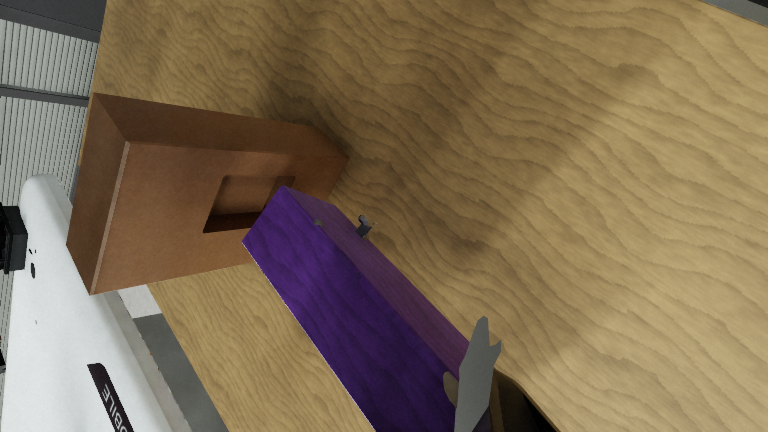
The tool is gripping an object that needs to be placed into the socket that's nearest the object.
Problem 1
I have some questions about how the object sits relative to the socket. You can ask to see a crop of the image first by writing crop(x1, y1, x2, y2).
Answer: crop(210, 42, 600, 432)
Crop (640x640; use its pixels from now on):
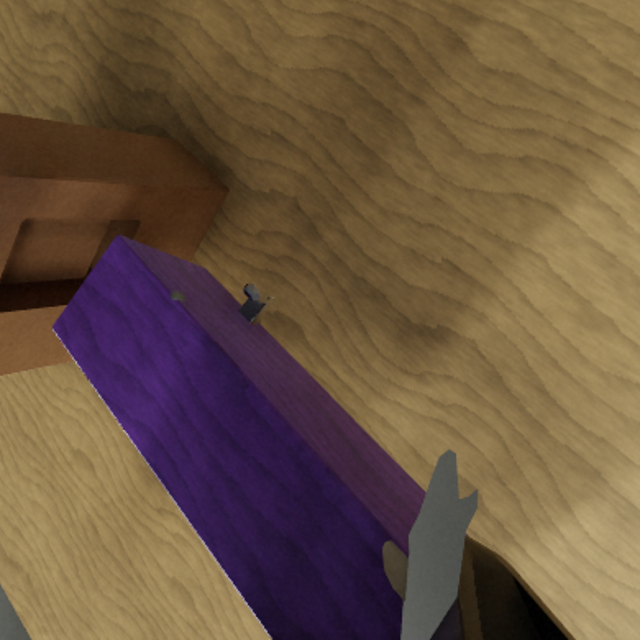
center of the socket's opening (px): (68, 264)
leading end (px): (133, 294)
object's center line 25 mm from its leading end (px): (187, 358)
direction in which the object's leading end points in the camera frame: [-0.63, -0.59, 0.51]
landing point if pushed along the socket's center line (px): (91, 246)
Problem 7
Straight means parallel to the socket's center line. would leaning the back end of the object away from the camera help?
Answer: yes
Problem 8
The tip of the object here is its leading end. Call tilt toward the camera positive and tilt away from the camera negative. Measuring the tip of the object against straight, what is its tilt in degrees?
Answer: -6°
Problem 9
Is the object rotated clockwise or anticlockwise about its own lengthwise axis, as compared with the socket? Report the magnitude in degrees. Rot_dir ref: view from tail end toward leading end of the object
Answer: 16 deg clockwise
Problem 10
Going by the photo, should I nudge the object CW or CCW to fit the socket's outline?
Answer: Nudge it 16° CCW.
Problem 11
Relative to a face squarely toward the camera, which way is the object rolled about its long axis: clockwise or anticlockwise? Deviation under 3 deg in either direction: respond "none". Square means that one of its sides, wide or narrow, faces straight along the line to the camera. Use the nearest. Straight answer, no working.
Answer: anticlockwise
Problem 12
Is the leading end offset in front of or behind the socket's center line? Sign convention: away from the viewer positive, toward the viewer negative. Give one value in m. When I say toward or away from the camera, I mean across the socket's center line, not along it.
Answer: -0.0002
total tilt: 6 deg
